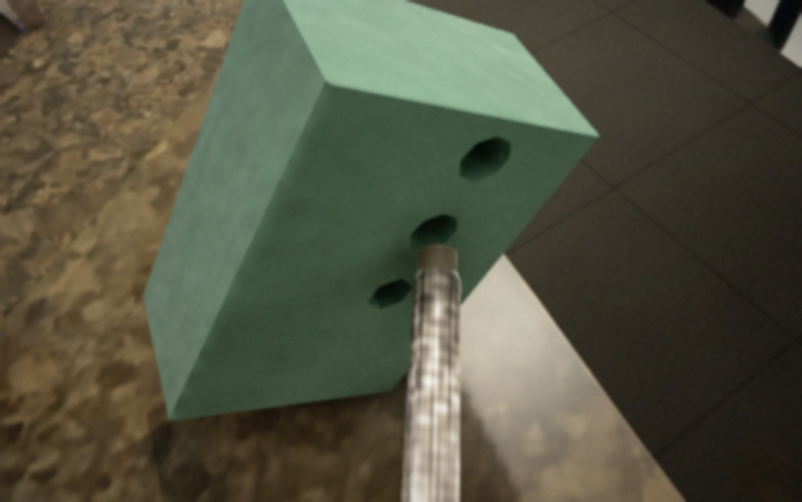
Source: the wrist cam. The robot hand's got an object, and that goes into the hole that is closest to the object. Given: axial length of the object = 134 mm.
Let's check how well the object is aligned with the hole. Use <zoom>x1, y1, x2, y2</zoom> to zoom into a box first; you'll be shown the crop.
<zoom>330, 120, 620, 410</zoom>
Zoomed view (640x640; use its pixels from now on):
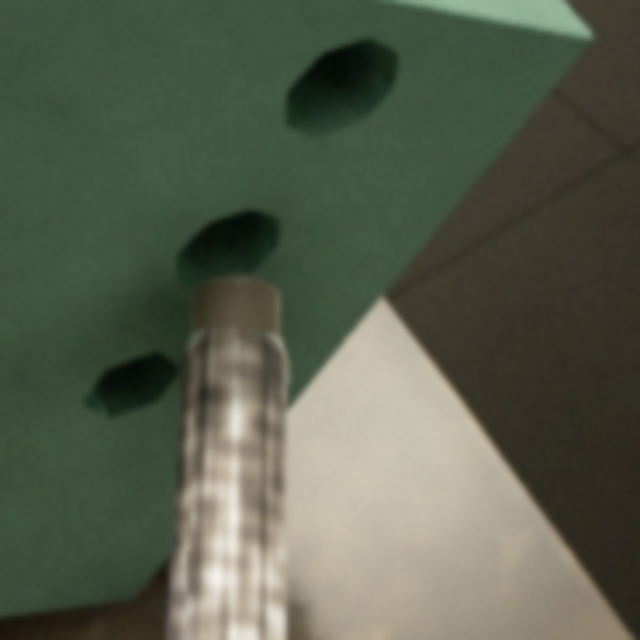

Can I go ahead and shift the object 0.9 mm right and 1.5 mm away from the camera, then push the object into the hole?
Not yet. That move goes the wrong way. Swing the object's back end 28° right and 7° toward the camera, pivoting on its leading end. Shift the object 0.9 mm right and 1.5 mm toward the camera. Then push it straight in.

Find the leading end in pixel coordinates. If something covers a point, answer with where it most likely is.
(235, 285)

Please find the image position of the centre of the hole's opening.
(228, 251)

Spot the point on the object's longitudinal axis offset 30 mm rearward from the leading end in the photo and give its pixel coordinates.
(227, 594)

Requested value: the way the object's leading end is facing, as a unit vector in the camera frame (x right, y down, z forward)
[0.05, -0.93, 0.36]

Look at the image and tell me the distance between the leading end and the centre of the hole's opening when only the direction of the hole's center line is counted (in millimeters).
2.9 mm

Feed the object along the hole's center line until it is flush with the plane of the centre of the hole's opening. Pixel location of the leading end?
(223, 263)
